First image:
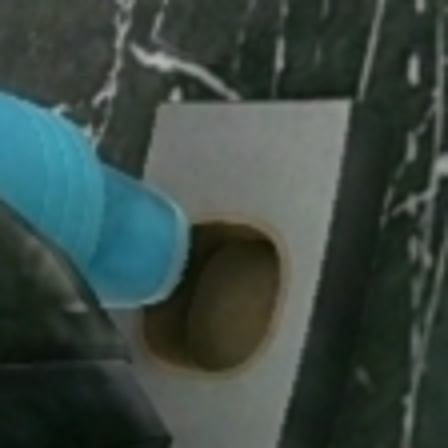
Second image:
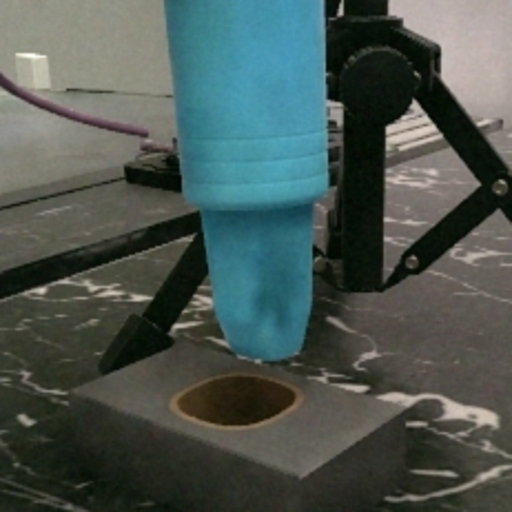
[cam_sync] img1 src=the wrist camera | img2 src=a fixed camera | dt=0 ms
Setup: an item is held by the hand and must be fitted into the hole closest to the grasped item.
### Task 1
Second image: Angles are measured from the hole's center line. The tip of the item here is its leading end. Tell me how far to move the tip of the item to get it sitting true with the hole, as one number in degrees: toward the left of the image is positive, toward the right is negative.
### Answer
2°
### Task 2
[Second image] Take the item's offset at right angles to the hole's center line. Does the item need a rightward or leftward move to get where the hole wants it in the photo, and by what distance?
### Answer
Leftward, 7.3 mm
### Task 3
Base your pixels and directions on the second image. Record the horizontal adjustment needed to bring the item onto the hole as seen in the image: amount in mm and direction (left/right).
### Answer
7.3 mm left
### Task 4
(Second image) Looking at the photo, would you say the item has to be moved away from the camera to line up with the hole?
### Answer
No
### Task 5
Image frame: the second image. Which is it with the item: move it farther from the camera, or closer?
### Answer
Move it closer to the camera, 1.4 mm.
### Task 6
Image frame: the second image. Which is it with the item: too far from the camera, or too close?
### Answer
Too far from the camera, 1.4 mm.
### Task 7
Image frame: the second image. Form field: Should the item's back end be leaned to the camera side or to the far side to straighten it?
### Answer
The back end should be leaned 3° to the camera side.
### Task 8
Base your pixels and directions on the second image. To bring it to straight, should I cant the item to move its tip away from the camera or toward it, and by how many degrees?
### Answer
Tip away from the camera, 3°
